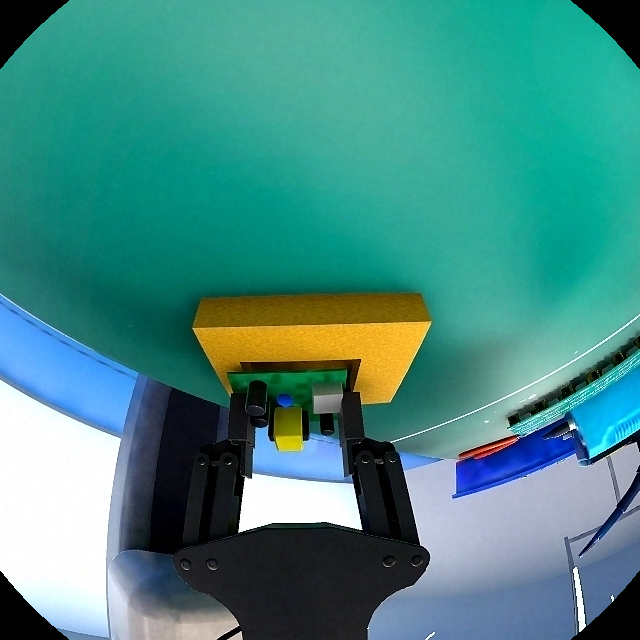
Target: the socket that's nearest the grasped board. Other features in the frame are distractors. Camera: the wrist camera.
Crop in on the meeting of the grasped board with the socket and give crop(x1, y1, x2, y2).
crop(130, 300, 390, 560)
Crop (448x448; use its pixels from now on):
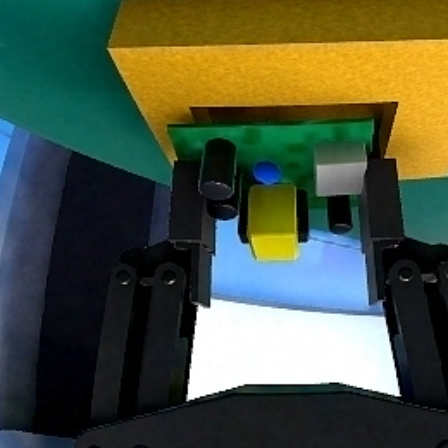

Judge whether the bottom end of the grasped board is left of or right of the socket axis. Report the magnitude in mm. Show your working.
Leading end at [274, 169], socket at [296, 142]
Gap along the axis ≈ 7.0 mm
Pushed straight in, it lands at [275, 144]
Its miss has a component of 21.3 px left
Scale that way ≈ 3.84 px/mm
Offset = 21.3 / 3.84 = 5.5 mm
Answer: Left, 5.5 mm

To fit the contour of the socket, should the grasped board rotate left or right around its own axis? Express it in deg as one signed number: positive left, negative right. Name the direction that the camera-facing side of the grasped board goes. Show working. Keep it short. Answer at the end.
Across its leading end, its midline runs from [183, 170] to [368, 164]
Matched to the socket, that would run from [183, 169] to [368, 165]
So it's rolled about 0°
Answer: 0

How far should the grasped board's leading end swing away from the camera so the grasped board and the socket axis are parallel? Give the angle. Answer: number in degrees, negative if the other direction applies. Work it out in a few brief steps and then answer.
Leading end at [274, 169]
10 mm back along its center line: [274, 201]
If it were straight, that would be at [274, 205]
The difference has a component of 3.1 px towards the camera
At about 1.4 px/mm, that's 3.1 / 1.4 = 2.2 mm
Its back end leans asin(2.2 / 10) = 13° that way, so its leading end points away from the camera
Answer: -13

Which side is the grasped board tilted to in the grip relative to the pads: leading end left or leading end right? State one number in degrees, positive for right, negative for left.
0

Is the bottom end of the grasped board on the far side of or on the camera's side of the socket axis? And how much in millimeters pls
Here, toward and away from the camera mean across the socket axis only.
Far side, 1.5 mm

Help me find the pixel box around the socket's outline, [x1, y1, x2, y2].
[188, 101, 399, 171]

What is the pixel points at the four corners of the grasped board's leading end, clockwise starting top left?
[166, 123], [373, 116], [365, 202], [197, 207]

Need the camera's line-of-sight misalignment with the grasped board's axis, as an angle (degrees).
53°

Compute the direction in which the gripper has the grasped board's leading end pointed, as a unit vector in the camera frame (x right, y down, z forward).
[-0.06, -0.60, 0.80]

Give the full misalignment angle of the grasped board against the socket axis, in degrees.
13°

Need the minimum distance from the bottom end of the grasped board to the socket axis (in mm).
5.7 mm
